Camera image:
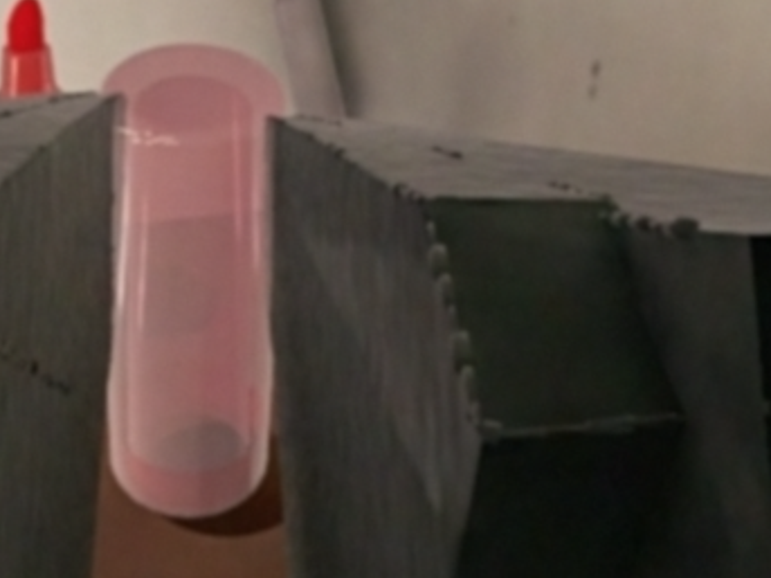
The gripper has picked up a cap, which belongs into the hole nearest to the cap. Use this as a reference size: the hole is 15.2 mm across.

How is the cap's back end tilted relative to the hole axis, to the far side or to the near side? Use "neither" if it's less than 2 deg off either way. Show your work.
If it were straight, the cap would be seen about 47° from end-on
It's seen about 39° from end-on
Its back end leans 47 - 39 = 8° to the near side, so its leading end points to the far side
Answer: near side

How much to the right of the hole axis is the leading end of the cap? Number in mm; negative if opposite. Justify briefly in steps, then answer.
Leading end at [188, 456], hole at [225, 476]
Gap along the axis ≈ 2.6 mm
Pushed straight in, it lands at [188, 477]
Its miss has a component of 37.4 px left
Scale that way ≈ 11.1 px/mm
Offset = 37.4 / 11.1 = 3.4 mm
Answer: -3.4

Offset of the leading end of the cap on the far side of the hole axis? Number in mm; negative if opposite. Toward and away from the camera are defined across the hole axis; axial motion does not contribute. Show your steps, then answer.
Leading end at [188, 456], hole at [225, 476]
Gap along the axis ≈ 2.6 mm
Pushed straight in, it lands at [188, 477]
Its miss has a component of 1.6 px to the near side
Scale that way ≈ 7.56 px/mm
Offset = 1.6 / 7.56 = 0.2 mm
Answer: -0.2

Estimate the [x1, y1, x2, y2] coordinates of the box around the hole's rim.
[141, 422, 309, 537]

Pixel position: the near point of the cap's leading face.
[185, 517]

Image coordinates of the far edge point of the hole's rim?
[226, 422]

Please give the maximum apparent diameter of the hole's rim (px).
168

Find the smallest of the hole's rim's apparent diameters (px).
114

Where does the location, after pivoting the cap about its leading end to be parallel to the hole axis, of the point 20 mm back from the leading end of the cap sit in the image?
[191, 272]

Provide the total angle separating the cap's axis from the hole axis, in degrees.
7
